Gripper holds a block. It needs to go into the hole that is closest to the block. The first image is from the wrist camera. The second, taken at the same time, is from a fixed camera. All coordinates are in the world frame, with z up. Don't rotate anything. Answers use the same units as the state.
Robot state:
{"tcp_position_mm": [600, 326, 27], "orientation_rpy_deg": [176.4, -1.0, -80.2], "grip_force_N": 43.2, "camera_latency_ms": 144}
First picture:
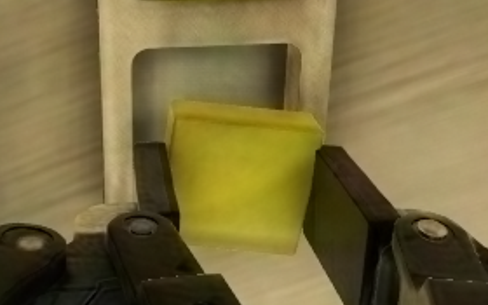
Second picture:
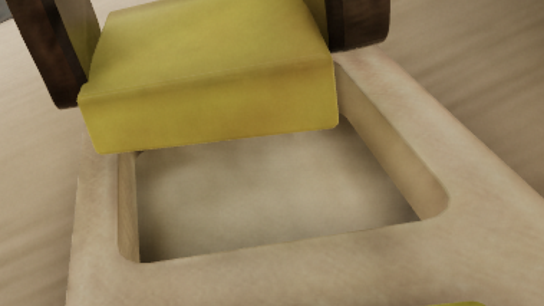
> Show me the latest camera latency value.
144 ms
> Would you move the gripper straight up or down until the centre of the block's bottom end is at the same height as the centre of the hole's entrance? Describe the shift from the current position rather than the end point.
[0, 0, -7]
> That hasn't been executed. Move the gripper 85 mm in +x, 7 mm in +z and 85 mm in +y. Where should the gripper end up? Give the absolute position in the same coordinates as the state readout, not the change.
[685, 411, 34]
